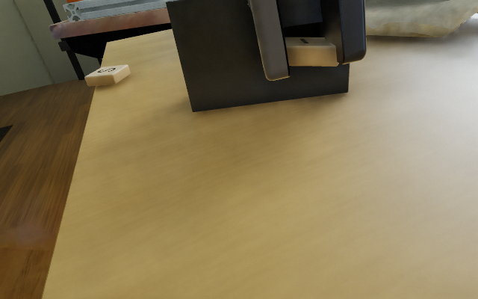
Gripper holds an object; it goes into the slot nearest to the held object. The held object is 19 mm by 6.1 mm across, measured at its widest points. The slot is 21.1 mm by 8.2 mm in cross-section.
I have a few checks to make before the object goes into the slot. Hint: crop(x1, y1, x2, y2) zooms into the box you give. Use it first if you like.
crop(240, 0, 350, 110)
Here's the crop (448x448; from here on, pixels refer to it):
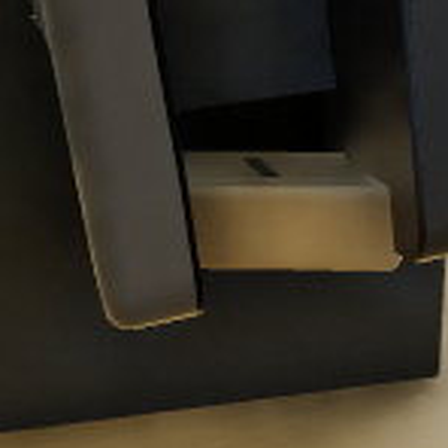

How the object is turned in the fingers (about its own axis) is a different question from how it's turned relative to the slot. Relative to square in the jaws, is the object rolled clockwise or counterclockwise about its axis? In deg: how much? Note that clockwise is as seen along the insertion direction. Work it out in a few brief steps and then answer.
Across its leading end, its midline runs from (235, 222) to (242, 150)
Square in the fingers, that would run from (243, 221) to (234, 151)
So it's rolled about 14° clockwise
Answer: 14° clockwise

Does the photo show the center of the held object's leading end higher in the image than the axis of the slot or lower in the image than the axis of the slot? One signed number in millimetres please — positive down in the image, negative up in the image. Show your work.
Leading end at (239, 187), slot at (232, 152)
Gap along the axis ≈ 2.1 mm
Pushed straight in, it lands at (235, 181)
Its miss has a component of 28.8 px down in the image
Scale that way ≈ 11.94 px/mm
Offset = 28.8 / 11.94 = 2.4 mm
Answer: 2.4

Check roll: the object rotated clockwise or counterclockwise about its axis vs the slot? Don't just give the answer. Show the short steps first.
Across its leading end, its midline runs from (235, 222) to (242, 150)
Matched to the slot, that would run from (240, 222) to (237, 150)
So it's rolled about 8° clockwise
Answer: clockwise

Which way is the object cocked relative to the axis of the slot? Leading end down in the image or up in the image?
down

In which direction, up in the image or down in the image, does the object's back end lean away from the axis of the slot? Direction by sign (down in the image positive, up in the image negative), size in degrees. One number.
-4

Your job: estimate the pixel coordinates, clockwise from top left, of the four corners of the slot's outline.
(108, 121), (355, 84), (353, 183), (116, 217)

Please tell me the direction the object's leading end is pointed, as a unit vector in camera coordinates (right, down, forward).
[0.03, -0.47, 0.88]

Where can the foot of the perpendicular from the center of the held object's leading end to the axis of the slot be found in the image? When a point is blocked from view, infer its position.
(236, 158)
